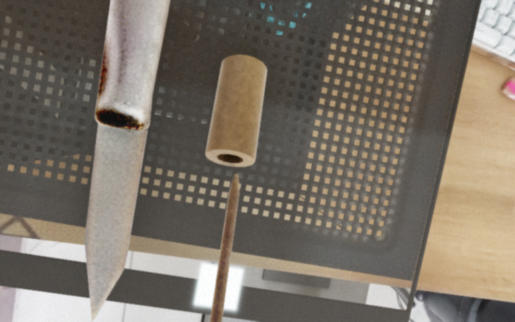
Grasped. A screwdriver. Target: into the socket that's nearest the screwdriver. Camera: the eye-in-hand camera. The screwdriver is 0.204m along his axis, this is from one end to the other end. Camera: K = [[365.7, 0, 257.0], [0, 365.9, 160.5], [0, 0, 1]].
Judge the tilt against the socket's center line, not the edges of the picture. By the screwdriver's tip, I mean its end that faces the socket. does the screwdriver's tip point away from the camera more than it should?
yes
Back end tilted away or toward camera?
toward
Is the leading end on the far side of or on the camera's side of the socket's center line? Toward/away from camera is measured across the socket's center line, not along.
Far side
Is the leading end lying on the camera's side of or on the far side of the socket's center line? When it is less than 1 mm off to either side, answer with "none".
Far side
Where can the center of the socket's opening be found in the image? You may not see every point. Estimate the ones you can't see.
(230, 158)
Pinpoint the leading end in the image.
(236, 174)
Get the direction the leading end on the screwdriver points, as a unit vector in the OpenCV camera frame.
[0.11, -0.89, 0.44]
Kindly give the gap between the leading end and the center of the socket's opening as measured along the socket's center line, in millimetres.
2
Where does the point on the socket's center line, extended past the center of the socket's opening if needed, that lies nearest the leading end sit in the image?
(229, 163)
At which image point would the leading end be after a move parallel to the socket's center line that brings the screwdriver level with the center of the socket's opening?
(237, 169)
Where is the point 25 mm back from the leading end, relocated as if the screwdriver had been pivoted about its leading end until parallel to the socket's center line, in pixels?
(227, 235)
